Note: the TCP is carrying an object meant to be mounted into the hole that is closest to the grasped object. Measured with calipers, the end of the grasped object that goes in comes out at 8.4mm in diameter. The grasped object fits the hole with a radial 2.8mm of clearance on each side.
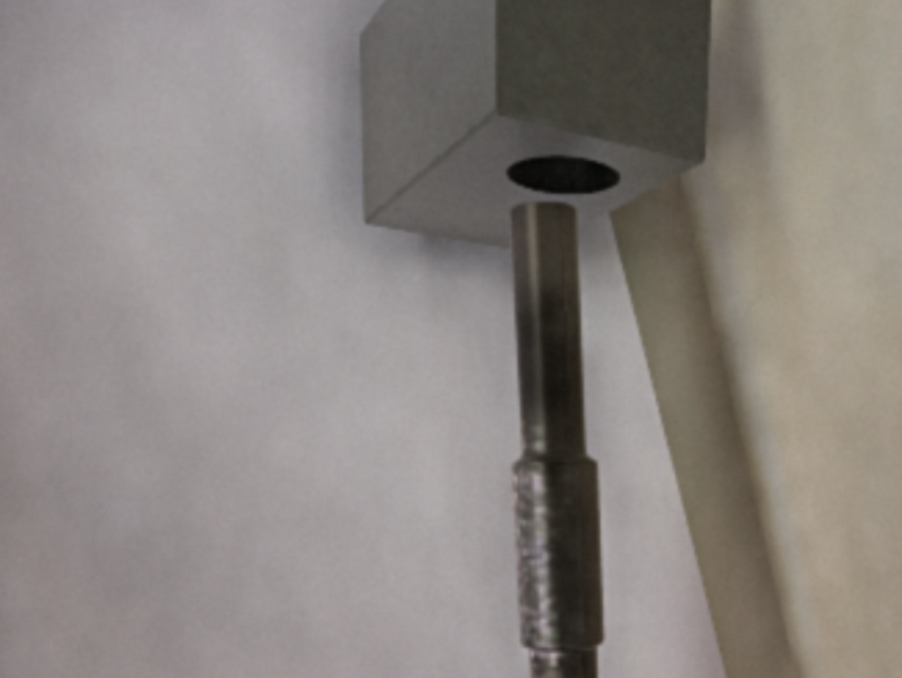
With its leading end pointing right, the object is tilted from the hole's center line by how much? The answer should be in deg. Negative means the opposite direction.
-3
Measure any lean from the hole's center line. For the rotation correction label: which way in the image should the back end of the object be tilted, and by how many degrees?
Left, 3°
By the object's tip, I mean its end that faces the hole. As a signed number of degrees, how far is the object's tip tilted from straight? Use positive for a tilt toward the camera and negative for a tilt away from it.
+2°
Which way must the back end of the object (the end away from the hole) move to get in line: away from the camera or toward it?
Toward it
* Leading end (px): [542, 209]
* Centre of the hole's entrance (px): [563, 176]
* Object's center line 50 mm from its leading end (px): [561, 617]
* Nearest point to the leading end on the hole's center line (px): [563, 213]
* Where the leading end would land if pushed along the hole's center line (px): [543, 171]
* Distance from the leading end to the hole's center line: 3 mm
